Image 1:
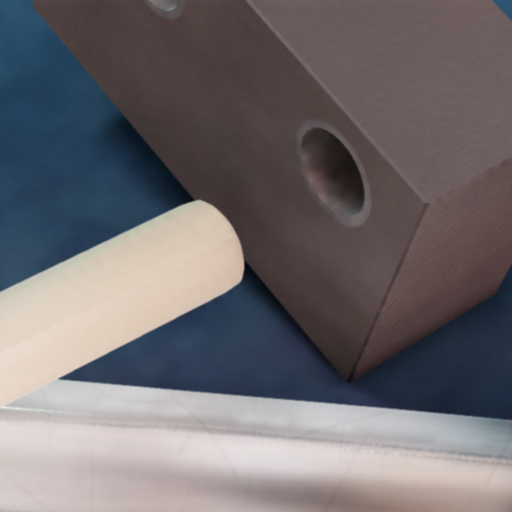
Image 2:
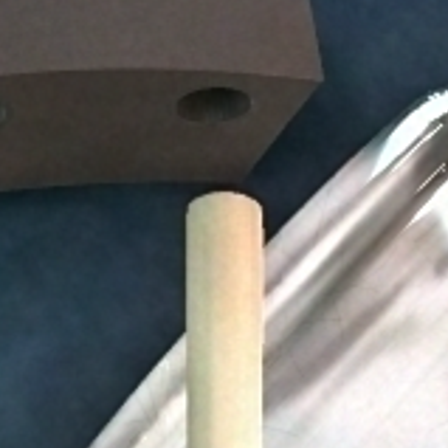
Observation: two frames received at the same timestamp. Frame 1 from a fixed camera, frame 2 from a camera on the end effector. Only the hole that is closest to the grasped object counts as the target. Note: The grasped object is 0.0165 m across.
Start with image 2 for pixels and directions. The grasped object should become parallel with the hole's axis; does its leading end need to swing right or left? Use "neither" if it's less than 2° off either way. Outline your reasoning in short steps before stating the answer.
Leading end at (224, 198)
50 mm back along its center line: (224, 418)
If it were straight, that would be at (244, 417)
The difference has a component of 20.6 px left
At about 4.6 px/mm, that's 20.6 / 4.6 = 4.5 mm
Its rear end leans asin(4.5 / 50) = 5° that way, so its leading end points right
Answer: Left
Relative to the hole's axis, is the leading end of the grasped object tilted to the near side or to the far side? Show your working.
If it were straight, the grasped object would be seen about 69° from end-on
It's seen about 73° from end-on
Its rear end leans 73 - 69 = 4° to the far side, so its leading end points to the near side
Answer: Near side
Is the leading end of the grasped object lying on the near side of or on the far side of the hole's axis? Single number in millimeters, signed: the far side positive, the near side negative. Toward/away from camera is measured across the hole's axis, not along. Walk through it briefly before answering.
Image 2: leading end at (224, 198), hole at (213, 106)
Image 1: leading end at (226, 237), hole at (332, 173)
Let g be the gap along the axis, d the offset away from image 2's camera, and s the offset to the right in image 2
s ≈ 0.2 mm
In image 2 it looks 21.6 mm out along the axis: 0.87 g + 0.49 d = 21.6
In image 1 it looks 1.4 mm across the axis (down is positive): 0.67 d + 0.74 s = 1.4
Solving: g = 23.8 mm, d = 1.9 mm
Answer: 1.9
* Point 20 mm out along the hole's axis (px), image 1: (243, 219)
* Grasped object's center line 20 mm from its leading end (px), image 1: (125, 287)
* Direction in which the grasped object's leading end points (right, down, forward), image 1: [0.79, -0.45, 0.43]
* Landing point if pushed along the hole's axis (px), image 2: (214, 109)
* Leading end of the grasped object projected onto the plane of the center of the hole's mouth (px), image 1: (332, 181)
